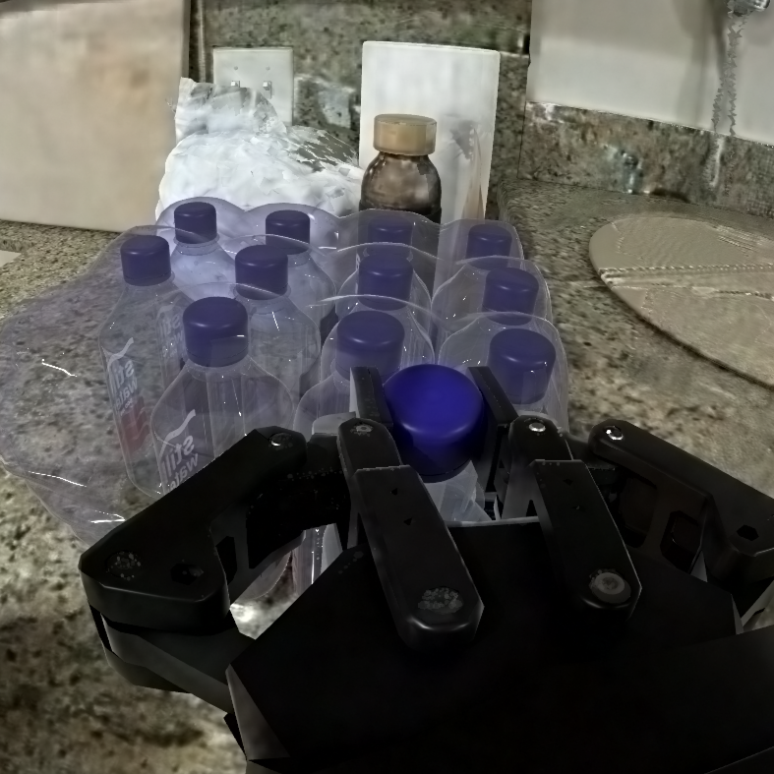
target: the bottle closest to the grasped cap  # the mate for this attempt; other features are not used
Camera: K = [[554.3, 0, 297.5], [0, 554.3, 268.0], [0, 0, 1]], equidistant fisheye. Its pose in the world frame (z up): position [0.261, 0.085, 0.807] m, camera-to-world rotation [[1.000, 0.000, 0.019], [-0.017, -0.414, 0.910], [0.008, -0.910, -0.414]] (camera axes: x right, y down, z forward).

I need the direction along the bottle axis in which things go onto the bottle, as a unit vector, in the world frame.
[0.00, 0.00, -1.00]
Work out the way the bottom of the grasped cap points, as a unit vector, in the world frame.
[0.06, 0.15, -0.99]
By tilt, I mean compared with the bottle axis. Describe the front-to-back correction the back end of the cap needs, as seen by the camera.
Leaning away from the camera
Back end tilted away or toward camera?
toward
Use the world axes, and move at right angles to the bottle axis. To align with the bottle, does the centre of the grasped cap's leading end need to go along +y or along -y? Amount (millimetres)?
0.4 mm -y
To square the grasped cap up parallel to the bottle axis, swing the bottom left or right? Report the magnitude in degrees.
0 deg
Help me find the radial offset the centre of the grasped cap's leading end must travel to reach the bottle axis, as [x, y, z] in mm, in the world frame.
[6.8, -0.4, 0.0]
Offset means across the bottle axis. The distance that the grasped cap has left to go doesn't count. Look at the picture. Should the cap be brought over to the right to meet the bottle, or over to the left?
right
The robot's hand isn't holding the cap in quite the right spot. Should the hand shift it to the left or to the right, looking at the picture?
It should shift it to the right.
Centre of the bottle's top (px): [444, 454]
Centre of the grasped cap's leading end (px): [424, 443]
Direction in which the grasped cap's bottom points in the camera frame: [0.05, 0.84, 0.55]
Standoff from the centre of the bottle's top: 4.6 mm
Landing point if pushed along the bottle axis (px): [422, 454]
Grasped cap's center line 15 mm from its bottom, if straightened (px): [432, 403]
